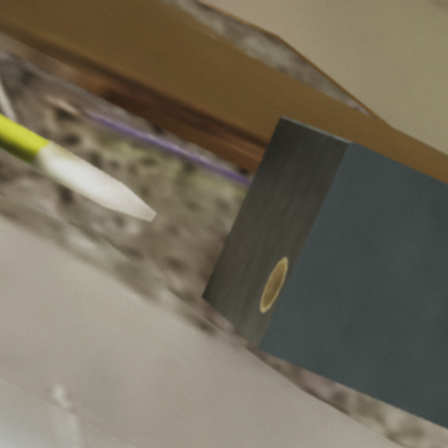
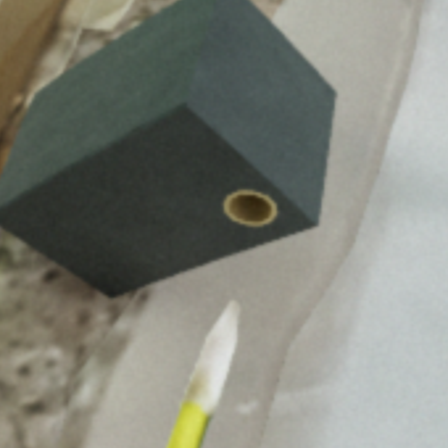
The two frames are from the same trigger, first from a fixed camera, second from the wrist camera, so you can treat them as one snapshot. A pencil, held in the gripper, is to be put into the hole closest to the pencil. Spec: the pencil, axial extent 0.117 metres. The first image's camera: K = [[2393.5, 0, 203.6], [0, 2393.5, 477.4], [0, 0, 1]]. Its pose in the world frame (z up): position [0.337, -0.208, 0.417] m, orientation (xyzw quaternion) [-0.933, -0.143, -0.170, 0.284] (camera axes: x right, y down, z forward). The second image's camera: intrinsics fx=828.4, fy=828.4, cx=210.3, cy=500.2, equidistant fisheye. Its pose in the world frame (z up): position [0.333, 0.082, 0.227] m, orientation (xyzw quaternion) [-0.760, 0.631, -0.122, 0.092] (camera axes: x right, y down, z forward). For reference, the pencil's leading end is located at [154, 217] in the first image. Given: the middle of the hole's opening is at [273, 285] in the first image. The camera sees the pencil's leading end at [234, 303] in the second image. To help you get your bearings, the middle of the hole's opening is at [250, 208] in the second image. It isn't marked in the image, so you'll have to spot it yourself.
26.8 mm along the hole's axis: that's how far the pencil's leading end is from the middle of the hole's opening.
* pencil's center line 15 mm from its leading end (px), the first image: [82, 177]
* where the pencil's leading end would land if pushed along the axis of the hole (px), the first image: [284, 273]
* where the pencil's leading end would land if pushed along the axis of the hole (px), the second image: [255, 195]
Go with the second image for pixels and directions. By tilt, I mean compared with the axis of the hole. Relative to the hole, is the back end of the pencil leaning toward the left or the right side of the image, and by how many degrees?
Toward the left side, 7 degrees
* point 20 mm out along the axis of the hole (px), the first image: [177, 243]
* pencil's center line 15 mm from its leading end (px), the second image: [210, 370]
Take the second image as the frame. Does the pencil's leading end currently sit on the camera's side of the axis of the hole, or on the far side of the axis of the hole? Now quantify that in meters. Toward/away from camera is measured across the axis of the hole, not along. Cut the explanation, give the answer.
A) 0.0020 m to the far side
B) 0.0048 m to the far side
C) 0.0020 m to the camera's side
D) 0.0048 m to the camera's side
D
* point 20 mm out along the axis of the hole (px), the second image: [234, 286]
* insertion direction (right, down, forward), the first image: [0.90, 0.36, 0.24]
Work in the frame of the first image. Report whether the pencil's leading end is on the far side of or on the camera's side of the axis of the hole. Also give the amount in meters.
0.0040 m to the camera's side
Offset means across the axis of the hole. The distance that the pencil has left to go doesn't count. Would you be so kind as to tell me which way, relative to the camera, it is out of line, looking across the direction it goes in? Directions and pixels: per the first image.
Toward the camera
